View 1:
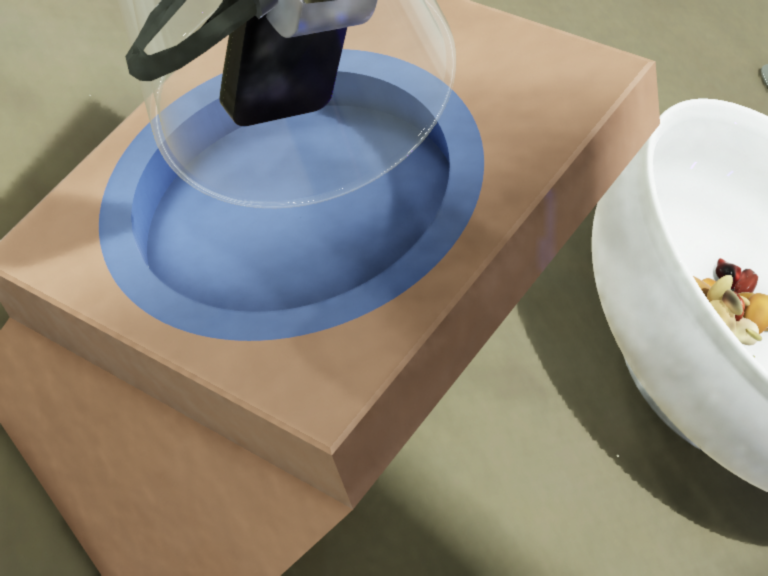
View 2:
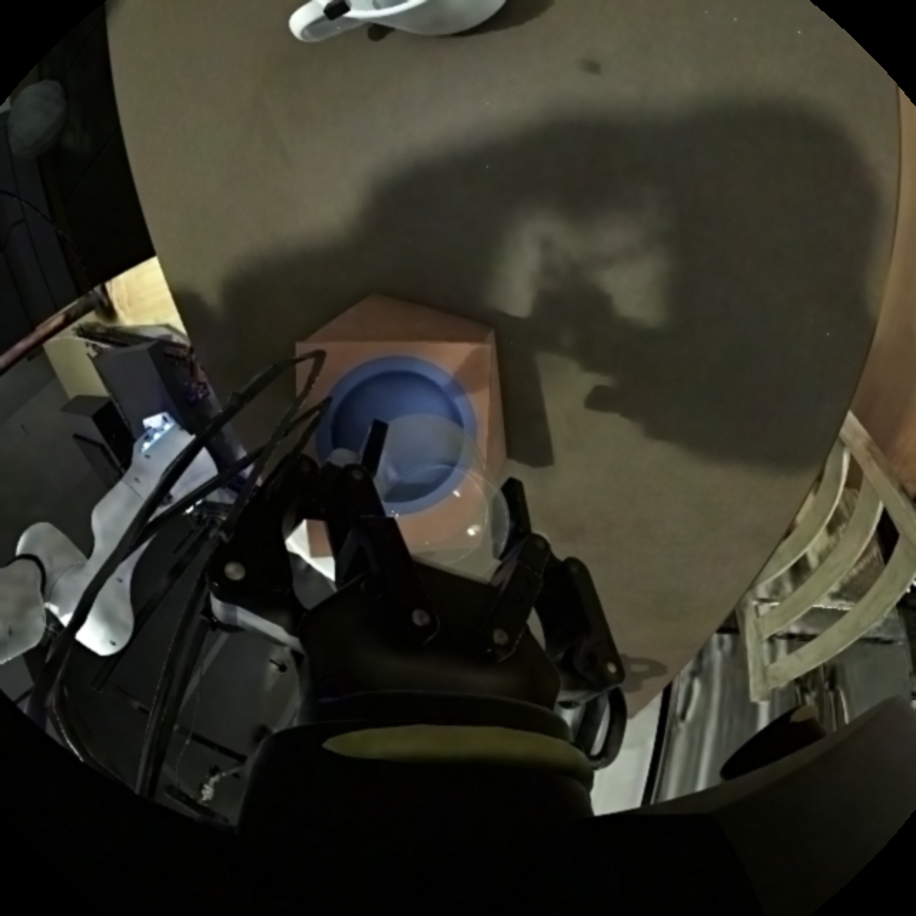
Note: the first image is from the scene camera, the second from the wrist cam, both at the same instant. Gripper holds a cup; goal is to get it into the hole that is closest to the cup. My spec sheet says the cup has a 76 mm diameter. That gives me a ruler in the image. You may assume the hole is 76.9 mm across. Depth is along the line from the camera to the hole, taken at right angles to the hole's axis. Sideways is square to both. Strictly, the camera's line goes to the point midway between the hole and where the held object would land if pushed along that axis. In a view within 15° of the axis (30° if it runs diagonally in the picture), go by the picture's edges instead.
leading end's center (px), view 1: [301, 81]
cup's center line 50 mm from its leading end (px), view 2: [432, 505]

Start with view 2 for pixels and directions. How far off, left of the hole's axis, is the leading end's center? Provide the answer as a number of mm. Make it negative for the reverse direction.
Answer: -0.8

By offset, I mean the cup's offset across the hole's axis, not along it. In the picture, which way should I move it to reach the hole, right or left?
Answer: left
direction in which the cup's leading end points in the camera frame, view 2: [-0.20, -0.16, 0.97]
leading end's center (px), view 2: [420, 481]

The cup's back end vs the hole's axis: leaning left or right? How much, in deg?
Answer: left, 0.1 deg
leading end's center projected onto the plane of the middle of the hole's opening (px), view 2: [418, 476]
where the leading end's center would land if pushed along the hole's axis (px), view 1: [309, 106]
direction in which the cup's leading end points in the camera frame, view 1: [0.21, 0.54, 0.82]
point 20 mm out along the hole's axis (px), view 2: [401, 446]
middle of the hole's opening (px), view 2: [397, 438]
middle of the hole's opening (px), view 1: [288, 183]
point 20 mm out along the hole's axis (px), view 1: [267, 123]

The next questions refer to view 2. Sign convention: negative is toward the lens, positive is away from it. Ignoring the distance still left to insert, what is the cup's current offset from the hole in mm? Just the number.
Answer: 25.8

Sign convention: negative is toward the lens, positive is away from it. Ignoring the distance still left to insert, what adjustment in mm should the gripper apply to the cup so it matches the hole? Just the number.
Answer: -25.8
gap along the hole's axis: 8.2 mm

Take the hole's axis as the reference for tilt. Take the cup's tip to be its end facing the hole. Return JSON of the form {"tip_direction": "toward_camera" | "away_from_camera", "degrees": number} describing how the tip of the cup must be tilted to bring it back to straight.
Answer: {"tip_direction": "toward_camera", "degrees": 6.4}
